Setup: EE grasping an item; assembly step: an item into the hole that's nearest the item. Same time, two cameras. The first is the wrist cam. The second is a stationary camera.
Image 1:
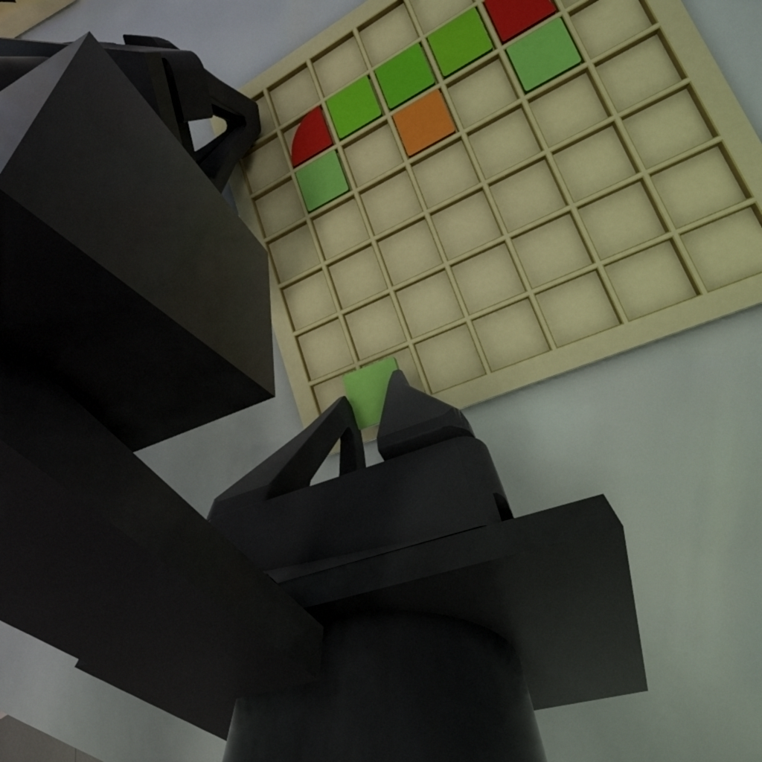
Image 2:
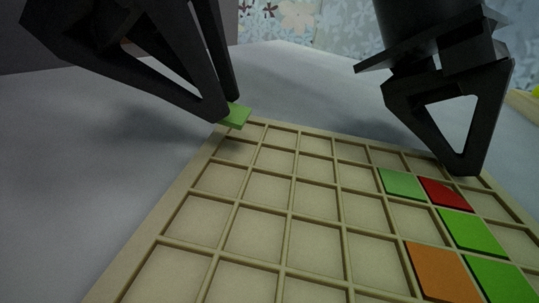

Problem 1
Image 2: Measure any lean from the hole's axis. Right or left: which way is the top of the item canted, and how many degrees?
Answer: Right, 6 degrees
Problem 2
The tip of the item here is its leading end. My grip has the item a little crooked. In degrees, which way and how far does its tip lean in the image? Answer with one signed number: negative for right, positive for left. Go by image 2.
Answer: 6°
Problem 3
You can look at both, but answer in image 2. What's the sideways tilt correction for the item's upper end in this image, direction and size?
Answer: Left, 6°
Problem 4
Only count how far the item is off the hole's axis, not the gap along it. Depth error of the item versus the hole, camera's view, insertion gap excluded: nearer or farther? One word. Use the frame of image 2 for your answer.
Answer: farther
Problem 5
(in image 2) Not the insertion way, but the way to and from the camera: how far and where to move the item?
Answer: 4 mm closer to the camera
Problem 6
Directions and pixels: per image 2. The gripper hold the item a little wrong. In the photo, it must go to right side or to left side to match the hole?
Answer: Right side
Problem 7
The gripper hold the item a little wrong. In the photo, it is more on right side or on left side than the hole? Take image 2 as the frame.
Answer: Left side
